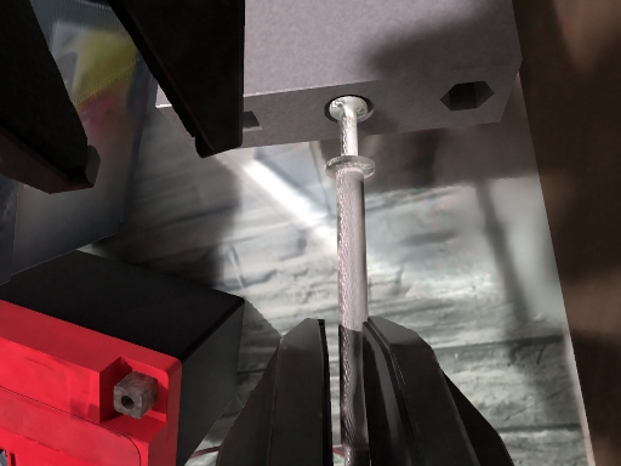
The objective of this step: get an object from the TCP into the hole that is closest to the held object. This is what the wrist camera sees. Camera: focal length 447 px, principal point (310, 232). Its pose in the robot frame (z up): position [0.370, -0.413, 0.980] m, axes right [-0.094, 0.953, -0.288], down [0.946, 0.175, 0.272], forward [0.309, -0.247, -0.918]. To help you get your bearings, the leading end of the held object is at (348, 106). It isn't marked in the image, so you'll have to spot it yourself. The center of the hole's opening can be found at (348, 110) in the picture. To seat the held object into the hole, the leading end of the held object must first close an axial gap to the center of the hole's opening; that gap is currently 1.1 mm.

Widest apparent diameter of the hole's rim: 50 px
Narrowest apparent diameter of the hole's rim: 29 px
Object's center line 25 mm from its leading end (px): (350, 194)
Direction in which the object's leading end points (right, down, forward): [0.00, -0.96, 0.26]
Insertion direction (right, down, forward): [0.00, -0.95, 0.32]
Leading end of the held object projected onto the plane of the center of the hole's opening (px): (348, 103)
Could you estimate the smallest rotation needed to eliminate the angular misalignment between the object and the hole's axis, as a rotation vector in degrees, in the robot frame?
[0, -3, 1]
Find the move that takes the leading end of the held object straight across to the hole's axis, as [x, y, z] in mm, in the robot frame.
[1.9, -0.1, -2.7]
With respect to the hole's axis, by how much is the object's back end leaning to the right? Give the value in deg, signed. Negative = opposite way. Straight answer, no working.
0
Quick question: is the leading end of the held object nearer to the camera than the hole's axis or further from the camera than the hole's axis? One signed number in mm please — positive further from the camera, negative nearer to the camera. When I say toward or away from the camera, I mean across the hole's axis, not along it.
-3.3
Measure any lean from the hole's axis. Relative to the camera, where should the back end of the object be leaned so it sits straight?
Toward the camera
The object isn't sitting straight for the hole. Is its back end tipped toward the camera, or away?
Away
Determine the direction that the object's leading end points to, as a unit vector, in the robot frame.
[-0.83, -0.23, -0.50]
